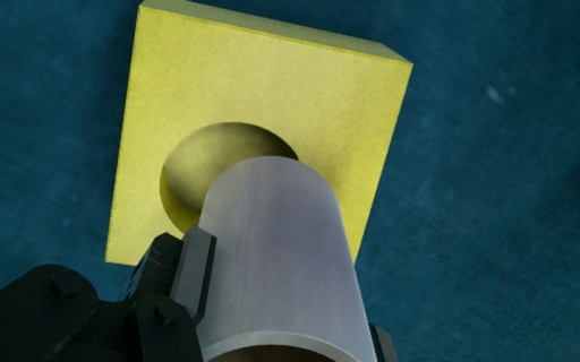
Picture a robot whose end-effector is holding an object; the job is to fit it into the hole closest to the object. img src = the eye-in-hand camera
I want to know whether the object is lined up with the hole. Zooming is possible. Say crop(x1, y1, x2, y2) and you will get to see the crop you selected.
crop(90, 2, 450, 362)
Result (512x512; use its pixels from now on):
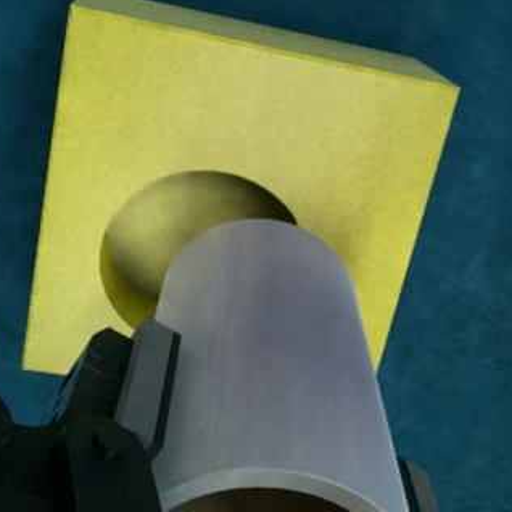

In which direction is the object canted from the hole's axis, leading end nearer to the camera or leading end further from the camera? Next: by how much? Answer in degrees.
0 degrees

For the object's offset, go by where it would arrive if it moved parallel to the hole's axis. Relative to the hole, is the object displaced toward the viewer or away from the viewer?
Away from the viewer

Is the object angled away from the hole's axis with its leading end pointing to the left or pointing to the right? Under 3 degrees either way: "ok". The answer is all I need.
right

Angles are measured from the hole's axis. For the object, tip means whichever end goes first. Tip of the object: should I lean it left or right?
Left.

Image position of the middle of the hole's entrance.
(205, 266)

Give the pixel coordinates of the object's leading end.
(259, 305)

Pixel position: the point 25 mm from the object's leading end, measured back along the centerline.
(259, 356)

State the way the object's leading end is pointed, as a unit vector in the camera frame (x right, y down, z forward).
[-0.03, -0.39, 0.92]

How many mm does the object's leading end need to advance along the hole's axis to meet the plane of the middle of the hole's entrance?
11.1 mm

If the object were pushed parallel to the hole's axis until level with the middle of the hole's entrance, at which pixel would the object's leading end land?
(255, 287)

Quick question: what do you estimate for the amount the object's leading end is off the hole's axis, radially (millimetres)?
14.1
